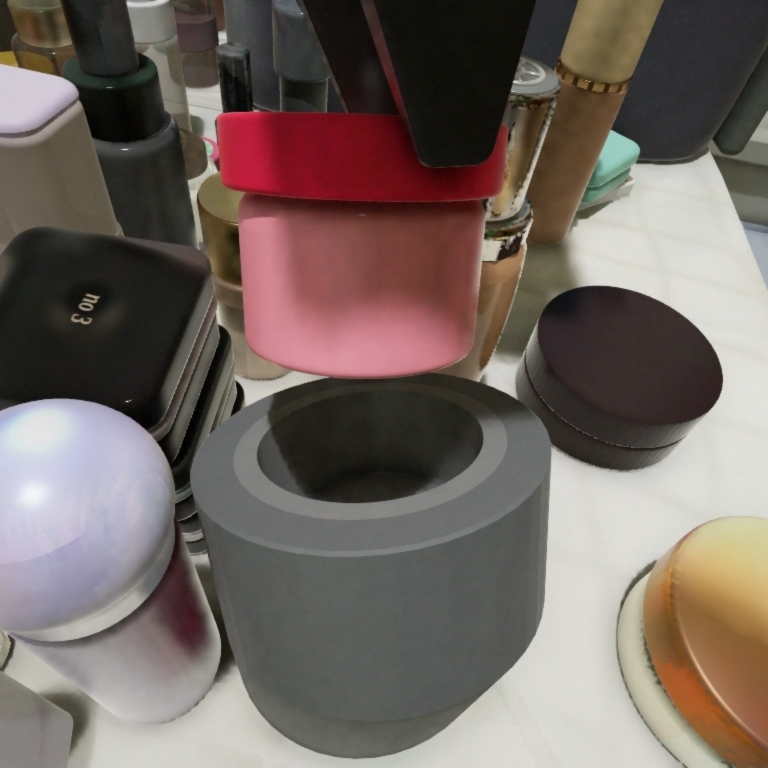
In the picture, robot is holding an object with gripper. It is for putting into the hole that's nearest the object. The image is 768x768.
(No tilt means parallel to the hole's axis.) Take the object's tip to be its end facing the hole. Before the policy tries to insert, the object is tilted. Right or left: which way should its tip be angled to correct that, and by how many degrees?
Right, 6.1 degrees
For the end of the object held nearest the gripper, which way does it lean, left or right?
right
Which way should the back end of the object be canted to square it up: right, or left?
It should be canted left.
